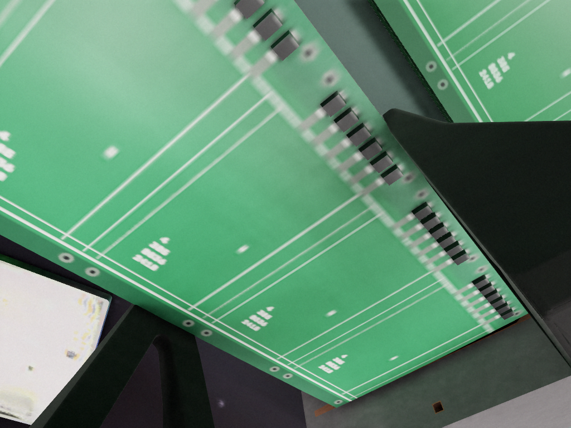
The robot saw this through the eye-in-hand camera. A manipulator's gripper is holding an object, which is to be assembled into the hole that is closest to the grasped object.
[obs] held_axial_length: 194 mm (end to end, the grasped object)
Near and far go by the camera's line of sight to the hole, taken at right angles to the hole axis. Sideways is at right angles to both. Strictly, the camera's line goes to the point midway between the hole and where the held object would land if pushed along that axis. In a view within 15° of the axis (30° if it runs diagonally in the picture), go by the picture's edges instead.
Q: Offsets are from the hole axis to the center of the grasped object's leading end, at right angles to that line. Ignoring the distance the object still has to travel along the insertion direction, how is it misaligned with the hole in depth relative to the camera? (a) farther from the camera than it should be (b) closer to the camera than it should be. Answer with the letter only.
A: b
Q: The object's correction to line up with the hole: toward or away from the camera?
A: Away
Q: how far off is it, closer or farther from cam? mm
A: closer, 2.9 mm
